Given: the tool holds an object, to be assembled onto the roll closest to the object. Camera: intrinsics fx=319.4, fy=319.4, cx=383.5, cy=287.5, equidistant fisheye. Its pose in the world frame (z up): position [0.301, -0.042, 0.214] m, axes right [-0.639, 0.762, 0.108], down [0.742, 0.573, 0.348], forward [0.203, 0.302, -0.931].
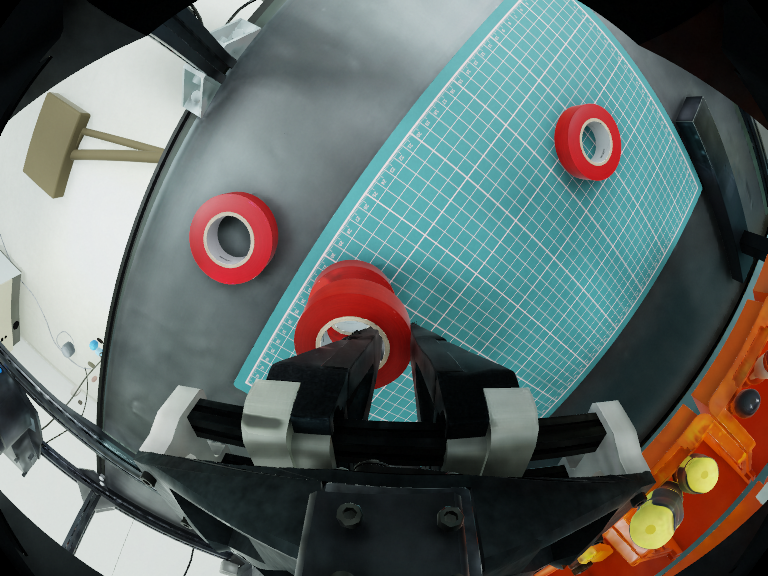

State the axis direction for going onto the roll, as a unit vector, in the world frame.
[0.00, 0.00, -1.00]

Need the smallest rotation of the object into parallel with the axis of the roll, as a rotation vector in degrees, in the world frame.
[-2, -7, 0]

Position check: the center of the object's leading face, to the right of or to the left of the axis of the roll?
Right

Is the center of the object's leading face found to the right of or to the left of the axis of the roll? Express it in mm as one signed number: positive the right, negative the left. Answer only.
1.7

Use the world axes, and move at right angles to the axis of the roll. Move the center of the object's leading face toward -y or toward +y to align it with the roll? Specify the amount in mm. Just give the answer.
+y, 2.9 mm

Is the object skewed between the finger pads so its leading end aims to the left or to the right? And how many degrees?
Hard to tell from this view: somewhere between 32 degrees left and 48 degrees right. I'd look again from closer, or from another side.

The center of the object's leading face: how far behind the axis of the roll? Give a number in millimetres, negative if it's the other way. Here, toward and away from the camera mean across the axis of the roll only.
-6.5

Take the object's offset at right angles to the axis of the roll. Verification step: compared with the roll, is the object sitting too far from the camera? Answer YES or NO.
NO

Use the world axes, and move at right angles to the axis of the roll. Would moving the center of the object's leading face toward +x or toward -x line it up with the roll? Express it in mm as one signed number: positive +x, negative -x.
6.0

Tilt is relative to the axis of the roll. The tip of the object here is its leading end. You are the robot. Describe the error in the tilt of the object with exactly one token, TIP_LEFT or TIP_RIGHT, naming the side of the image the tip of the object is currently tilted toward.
TIP_RIGHT

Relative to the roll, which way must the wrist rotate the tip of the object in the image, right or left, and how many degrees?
Left, 6 degrees

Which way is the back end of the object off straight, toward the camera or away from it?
Away from the camera, by 4°.

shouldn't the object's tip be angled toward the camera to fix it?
no
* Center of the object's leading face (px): [355, 328]
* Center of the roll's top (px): [352, 311]
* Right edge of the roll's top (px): [398, 308]
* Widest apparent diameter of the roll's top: 91 px
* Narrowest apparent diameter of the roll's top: 83 px
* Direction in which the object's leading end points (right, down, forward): [0.00, -0.42, 0.91]
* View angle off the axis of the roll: 25 degrees
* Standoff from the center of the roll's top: 37.7 mm
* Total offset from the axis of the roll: 6.7 mm
